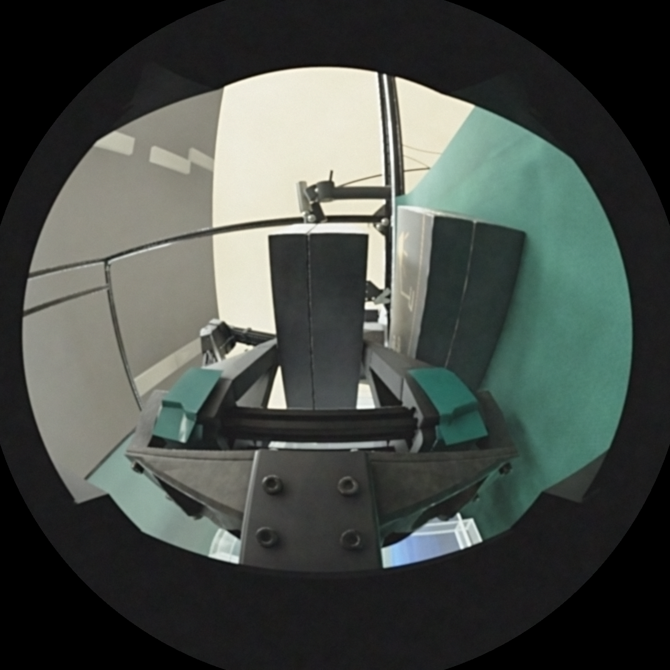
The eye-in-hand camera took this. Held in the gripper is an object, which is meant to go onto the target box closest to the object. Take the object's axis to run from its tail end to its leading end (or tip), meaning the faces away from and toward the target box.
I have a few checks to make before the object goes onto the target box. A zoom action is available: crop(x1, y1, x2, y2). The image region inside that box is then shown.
crop(170, 120, 530, 480)
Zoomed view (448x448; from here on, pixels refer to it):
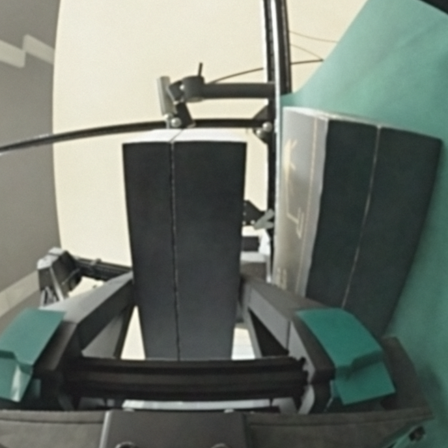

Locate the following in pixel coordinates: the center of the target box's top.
(288, 241)

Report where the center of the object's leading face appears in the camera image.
(231, 251)

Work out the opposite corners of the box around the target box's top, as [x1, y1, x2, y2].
[270, 106, 324, 386]

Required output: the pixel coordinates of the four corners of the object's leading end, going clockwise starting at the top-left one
(229, 130), (249, 141), (230, 383), (222, 303)

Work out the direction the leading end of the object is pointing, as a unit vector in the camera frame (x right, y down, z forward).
[1.00, 0.01, 0.01]

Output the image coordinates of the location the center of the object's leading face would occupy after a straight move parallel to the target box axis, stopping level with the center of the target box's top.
(282, 252)

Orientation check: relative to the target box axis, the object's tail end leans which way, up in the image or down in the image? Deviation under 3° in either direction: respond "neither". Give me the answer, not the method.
neither

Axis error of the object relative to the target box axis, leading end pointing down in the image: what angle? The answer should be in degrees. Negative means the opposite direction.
0

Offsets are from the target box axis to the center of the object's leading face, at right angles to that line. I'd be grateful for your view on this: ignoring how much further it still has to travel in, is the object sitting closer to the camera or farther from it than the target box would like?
farther

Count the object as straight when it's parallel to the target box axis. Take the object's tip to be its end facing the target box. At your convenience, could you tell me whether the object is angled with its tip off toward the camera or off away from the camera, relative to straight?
Away

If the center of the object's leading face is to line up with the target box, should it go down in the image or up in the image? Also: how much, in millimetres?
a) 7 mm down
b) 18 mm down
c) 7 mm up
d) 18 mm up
c

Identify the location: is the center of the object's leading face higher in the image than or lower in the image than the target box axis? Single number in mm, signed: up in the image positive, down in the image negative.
-7

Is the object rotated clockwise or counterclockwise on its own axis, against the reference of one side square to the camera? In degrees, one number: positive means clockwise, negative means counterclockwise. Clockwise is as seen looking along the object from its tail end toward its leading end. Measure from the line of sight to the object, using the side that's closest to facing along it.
26

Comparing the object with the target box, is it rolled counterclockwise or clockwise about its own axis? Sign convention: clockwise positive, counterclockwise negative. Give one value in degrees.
-4
